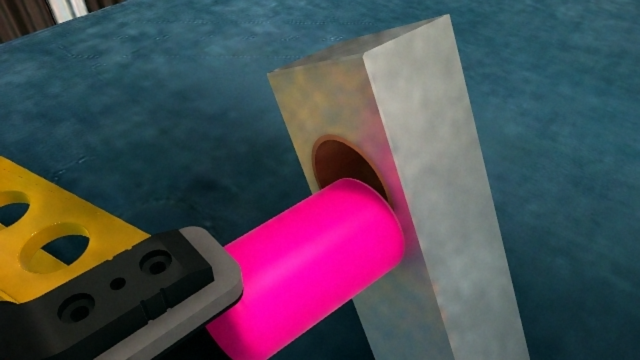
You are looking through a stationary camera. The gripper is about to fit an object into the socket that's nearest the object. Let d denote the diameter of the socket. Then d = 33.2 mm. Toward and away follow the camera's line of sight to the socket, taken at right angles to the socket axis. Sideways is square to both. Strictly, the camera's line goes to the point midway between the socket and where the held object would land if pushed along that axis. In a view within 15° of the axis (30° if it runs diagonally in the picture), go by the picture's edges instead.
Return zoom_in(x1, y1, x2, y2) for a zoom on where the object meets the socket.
zoom_in(140, 40, 460, 360)
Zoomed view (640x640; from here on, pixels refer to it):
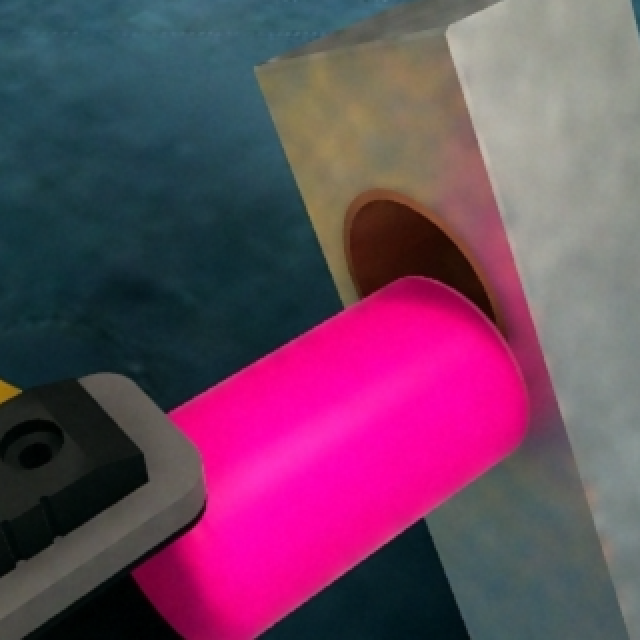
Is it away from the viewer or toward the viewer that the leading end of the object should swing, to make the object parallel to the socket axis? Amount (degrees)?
Toward, 4°
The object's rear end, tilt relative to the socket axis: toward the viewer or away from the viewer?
Toward
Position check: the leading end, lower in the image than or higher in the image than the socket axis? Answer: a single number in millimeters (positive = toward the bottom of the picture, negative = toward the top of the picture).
11.6
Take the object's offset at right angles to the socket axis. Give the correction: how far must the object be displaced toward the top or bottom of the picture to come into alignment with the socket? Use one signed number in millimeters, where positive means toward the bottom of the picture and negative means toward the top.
-11.6 mm
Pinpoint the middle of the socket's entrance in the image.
[419, 296]
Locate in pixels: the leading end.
[448, 367]
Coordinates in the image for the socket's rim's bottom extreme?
[480, 386]
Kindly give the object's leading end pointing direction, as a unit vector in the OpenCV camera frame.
[0.72, -0.43, 0.54]
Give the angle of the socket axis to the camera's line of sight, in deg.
59°
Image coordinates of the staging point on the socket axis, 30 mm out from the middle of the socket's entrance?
[264, 396]
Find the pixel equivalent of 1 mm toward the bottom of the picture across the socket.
6.4
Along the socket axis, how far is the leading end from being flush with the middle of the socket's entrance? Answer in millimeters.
1.8 mm
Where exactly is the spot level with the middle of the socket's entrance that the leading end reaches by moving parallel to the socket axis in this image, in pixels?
[456, 361]
